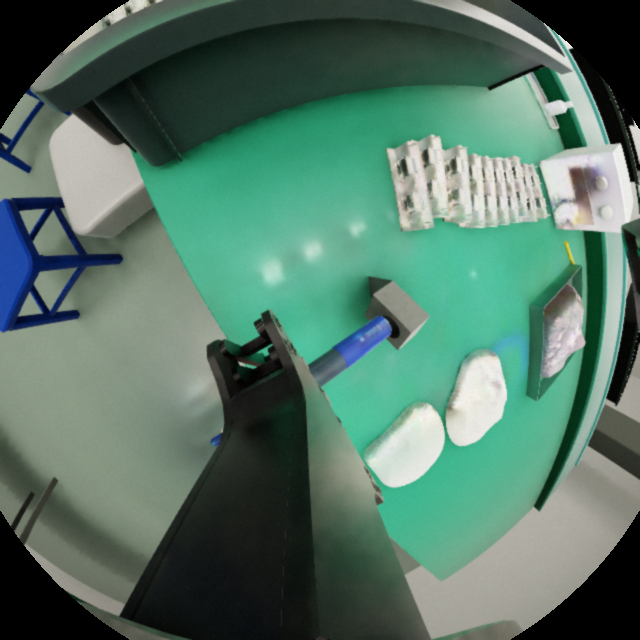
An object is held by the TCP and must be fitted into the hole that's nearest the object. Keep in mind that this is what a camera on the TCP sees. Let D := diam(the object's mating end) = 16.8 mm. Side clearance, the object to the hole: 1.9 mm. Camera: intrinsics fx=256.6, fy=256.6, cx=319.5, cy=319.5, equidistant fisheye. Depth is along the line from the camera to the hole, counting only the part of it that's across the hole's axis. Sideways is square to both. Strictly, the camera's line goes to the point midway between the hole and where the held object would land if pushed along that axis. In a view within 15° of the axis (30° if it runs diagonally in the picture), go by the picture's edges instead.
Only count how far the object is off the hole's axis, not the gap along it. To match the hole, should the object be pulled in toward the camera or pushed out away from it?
Pushed out
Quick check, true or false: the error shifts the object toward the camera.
True
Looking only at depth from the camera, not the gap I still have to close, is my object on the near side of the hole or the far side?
It's on the near side.
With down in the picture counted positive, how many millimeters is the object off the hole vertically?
-3.8 mm
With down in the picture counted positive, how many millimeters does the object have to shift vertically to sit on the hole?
3.8 mm
